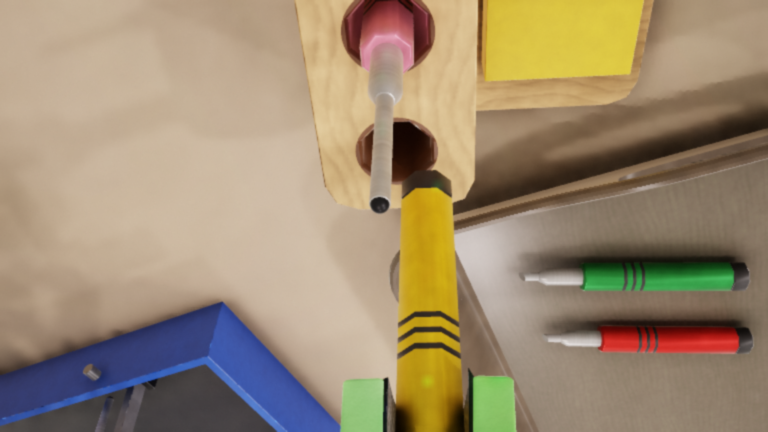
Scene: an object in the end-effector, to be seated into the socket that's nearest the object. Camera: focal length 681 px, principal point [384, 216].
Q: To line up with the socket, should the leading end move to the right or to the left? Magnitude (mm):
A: Left, 8.4 mm
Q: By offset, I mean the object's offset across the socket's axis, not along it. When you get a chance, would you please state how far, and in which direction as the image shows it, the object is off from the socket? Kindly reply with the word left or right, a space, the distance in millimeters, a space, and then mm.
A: right 8.4 mm
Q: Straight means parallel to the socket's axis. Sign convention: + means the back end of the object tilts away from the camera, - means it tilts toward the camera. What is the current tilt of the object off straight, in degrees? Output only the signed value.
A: +2
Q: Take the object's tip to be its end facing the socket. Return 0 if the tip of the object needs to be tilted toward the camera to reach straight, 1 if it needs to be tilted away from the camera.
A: 1
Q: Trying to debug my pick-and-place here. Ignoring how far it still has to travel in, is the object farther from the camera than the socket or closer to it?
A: Closer
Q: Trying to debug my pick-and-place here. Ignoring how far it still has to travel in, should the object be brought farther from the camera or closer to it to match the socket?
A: Farther
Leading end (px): [426, 186]
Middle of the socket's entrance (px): [396, 152]
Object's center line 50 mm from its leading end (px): [428, 339]
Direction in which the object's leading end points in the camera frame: [0.04, -0.69, 0.73]
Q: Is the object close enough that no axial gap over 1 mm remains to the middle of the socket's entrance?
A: No
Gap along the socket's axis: 21.2 mm
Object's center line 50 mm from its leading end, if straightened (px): [431, 334]
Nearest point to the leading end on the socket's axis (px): [395, 198]
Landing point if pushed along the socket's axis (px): [425, 141]
